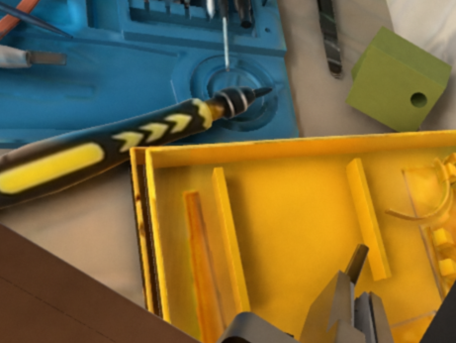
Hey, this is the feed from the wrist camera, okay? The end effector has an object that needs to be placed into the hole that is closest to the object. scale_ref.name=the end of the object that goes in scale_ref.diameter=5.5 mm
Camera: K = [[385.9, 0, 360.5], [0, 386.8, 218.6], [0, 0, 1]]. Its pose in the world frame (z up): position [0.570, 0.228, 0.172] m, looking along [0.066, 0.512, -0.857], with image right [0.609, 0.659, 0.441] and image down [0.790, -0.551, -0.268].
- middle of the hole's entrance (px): (418,100)
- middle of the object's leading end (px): (363,246)
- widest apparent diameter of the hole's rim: 17 px
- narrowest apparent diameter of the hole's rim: 15 px
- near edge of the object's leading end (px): (364,243)
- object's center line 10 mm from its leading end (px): (353,270)
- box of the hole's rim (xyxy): [410, 92, 427, 107]
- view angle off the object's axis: 69 degrees
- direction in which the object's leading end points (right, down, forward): [0.37, -0.83, 0.42]
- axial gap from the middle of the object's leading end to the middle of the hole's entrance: 90 mm
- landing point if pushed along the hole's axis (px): (414,109)
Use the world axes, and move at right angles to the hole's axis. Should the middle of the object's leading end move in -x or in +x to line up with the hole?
-x
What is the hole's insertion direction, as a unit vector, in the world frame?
[-0.35, 0.91, -0.21]
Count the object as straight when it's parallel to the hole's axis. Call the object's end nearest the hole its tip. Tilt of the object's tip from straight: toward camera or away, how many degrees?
Toward, 14°
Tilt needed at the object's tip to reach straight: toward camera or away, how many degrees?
Away, 14°
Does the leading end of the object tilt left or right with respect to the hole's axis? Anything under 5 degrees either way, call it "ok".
ok
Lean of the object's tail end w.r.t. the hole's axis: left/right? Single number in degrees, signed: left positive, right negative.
2
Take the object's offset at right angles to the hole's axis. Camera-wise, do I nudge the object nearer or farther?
nearer
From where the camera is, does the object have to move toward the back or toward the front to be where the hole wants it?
front
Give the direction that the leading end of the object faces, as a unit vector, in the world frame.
[-0.41, 0.91, 0.02]
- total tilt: 14 degrees
